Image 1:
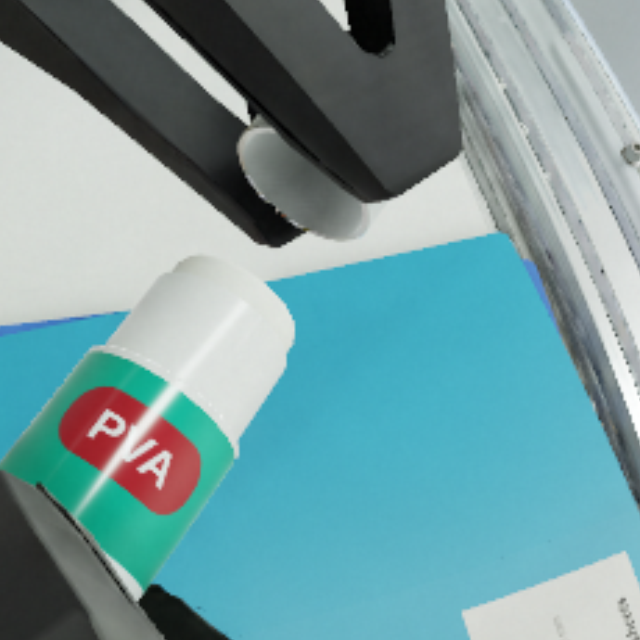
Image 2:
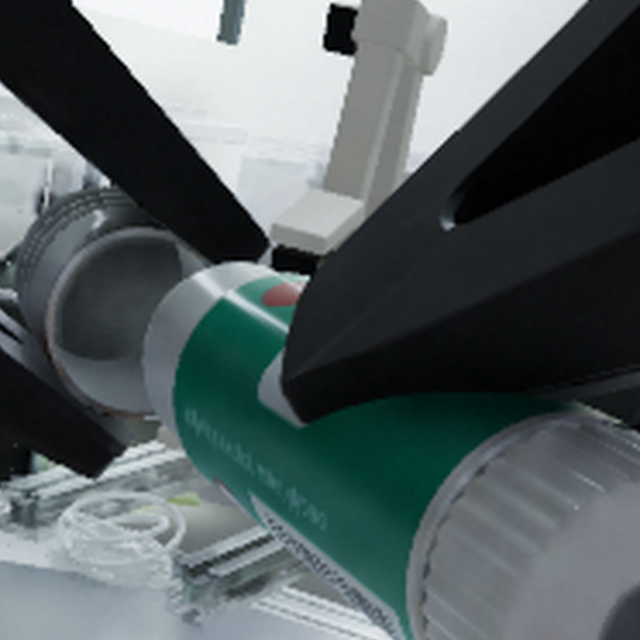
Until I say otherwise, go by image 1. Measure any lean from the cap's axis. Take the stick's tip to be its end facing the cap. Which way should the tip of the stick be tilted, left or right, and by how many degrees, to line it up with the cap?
Right, 2 degrees
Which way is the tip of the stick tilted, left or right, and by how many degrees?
Left, 2 degrees
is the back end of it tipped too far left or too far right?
right
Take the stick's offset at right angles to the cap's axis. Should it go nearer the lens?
No
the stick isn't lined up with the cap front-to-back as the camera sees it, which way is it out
forward, toward the camera
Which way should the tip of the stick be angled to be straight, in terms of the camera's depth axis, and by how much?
Toward the camera, 5°
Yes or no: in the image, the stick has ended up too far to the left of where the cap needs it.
No
